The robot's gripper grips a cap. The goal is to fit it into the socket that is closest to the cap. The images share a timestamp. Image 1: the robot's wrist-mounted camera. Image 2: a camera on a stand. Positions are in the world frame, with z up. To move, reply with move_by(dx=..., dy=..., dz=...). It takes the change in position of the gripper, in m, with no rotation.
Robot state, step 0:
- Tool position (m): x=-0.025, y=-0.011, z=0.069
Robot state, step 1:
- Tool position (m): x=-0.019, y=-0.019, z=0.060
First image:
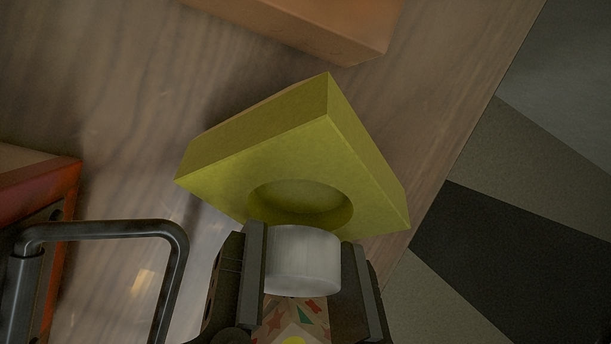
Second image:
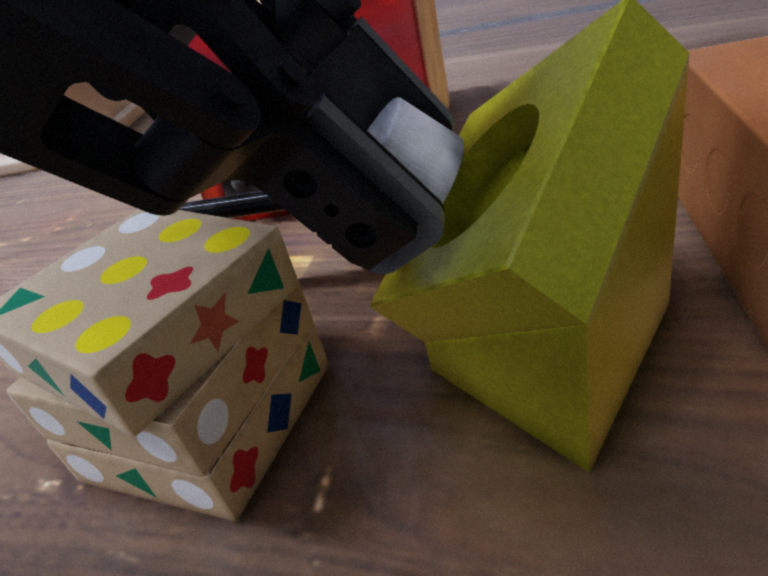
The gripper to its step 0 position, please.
move_by(dx=-0.006, dy=0.008, dz=0.009)

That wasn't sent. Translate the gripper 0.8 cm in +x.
move_by(dx=0.008, dy=0.000, dz=0.000)
